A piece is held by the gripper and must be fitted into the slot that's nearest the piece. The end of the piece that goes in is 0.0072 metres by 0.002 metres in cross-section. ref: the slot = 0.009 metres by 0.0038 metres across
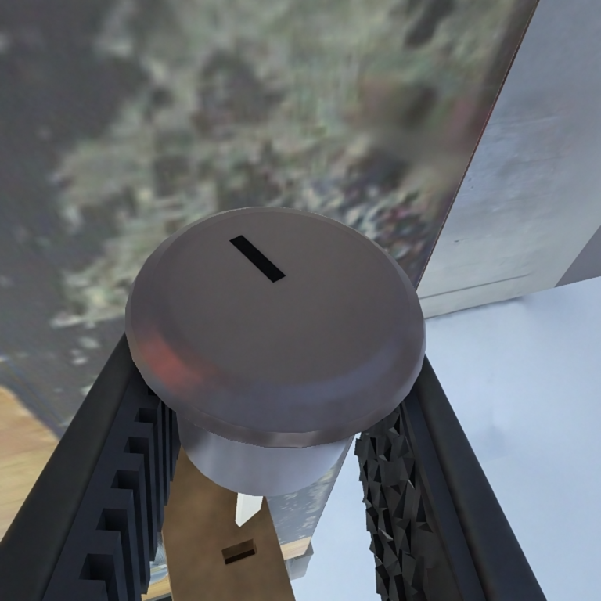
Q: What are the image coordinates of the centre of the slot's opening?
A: [239, 551]
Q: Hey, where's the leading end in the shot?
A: [247, 515]
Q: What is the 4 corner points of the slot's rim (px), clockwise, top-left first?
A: [221, 549], [253, 538], [257, 553], [224, 565]
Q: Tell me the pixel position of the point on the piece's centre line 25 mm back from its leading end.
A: [253, 482]
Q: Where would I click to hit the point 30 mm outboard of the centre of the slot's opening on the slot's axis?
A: [236, 528]
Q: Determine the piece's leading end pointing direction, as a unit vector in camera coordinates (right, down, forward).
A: [-0.13, 0.65, 0.75]
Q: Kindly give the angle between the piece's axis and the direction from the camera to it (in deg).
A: 16
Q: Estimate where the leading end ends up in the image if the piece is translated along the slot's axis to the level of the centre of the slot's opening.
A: [248, 518]
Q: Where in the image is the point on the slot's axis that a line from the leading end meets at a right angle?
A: [239, 549]
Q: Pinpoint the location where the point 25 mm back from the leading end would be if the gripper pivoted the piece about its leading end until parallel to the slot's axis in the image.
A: [246, 490]
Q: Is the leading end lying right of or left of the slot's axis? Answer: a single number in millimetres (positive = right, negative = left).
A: +1.7
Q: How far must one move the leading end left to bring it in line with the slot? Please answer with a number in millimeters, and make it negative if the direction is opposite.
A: +1.7
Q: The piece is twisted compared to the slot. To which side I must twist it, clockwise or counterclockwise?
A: Clockwise
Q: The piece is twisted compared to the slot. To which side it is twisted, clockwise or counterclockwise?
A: Counterclockwise
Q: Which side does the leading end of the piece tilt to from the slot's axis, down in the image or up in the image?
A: down
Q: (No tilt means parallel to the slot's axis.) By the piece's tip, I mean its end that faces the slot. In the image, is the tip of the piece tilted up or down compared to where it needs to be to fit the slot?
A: down
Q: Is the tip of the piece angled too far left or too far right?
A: Too far left
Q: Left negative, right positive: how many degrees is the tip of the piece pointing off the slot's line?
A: -3°
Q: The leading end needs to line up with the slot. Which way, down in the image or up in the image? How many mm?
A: 8.2 mm down
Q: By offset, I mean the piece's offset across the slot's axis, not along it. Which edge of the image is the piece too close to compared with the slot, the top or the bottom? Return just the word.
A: top
